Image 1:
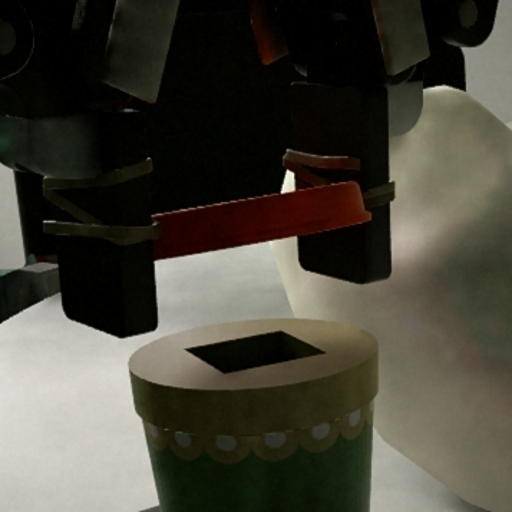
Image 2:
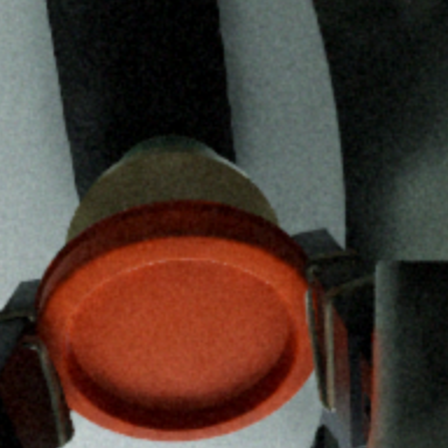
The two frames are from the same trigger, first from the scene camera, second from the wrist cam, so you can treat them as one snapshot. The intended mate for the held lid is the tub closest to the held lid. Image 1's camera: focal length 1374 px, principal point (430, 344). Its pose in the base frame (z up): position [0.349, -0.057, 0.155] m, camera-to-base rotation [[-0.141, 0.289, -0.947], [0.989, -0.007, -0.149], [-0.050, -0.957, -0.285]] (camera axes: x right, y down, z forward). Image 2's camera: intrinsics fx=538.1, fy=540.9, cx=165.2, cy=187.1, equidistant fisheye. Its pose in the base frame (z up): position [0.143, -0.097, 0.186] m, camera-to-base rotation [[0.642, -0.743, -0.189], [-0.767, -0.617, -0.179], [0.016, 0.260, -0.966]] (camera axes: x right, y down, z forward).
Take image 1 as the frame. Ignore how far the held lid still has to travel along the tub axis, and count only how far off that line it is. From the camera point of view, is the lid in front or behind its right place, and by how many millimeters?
Behind, 3.8 mm
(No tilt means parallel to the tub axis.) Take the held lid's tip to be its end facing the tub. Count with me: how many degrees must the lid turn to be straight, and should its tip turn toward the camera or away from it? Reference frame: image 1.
10 degrees, away from the camera.
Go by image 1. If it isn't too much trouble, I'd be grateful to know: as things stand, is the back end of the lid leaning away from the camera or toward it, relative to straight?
Away
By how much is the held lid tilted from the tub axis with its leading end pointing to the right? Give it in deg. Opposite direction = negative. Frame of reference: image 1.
5
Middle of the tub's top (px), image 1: (254, 350)
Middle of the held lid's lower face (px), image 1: (234, 243)
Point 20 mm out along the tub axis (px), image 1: (244, 245)
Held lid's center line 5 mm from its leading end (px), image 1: (229, 216)
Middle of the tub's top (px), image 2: (174, 263)
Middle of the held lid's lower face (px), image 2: (179, 328)
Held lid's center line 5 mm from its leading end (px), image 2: (181, 347)
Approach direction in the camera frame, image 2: [-0.02, -0.26, 0.97]
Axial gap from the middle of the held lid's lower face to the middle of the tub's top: 19.7 mm
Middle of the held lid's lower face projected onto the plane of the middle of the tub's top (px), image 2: (175, 281)
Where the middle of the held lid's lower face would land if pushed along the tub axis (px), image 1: (243, 345)
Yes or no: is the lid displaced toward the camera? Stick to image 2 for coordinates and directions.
No
